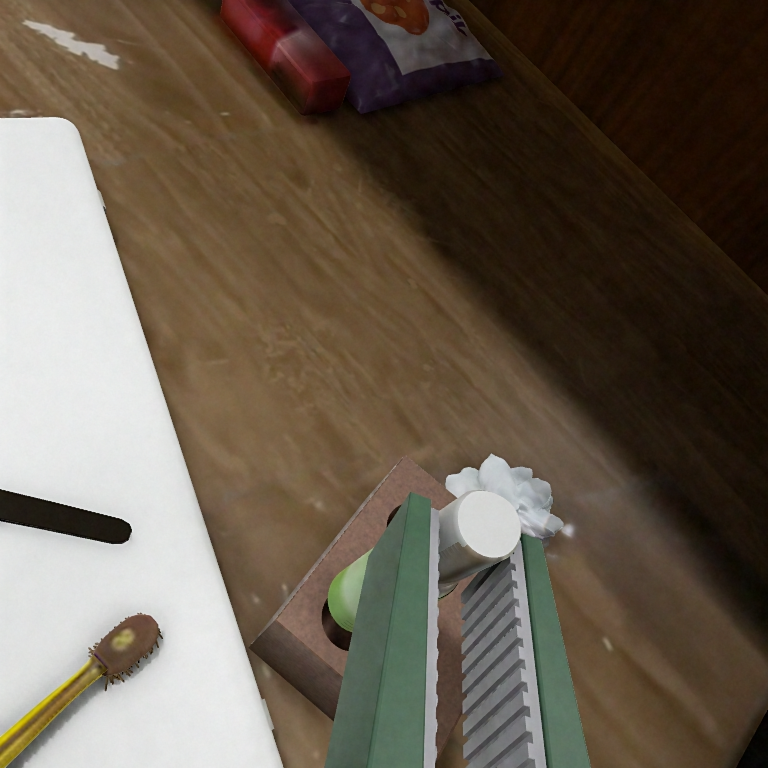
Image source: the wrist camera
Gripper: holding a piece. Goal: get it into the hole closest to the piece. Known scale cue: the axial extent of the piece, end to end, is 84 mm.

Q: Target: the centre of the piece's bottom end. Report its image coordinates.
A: (357, 600)
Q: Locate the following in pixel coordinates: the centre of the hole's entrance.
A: (353, 617)
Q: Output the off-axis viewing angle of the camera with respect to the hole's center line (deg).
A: 21°
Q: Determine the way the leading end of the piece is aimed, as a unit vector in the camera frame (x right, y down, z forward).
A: [-0.33, 0.44, 0.83]
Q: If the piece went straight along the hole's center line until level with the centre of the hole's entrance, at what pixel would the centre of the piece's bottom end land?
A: (341, 612)
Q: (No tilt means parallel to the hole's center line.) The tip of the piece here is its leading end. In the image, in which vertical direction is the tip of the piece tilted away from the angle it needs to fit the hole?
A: Up
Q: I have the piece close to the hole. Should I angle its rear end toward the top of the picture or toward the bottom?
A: Top
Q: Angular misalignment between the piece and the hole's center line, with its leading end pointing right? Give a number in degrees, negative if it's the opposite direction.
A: 1
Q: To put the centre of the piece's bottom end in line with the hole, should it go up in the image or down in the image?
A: down
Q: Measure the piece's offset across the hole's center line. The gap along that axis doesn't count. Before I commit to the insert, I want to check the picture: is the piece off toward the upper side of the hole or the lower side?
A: It's off toward the upper side in the picture.
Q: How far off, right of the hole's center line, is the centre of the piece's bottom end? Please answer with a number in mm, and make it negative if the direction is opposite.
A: -4.3
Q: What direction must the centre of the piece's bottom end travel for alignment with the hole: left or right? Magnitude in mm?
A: right, 4.3 mm
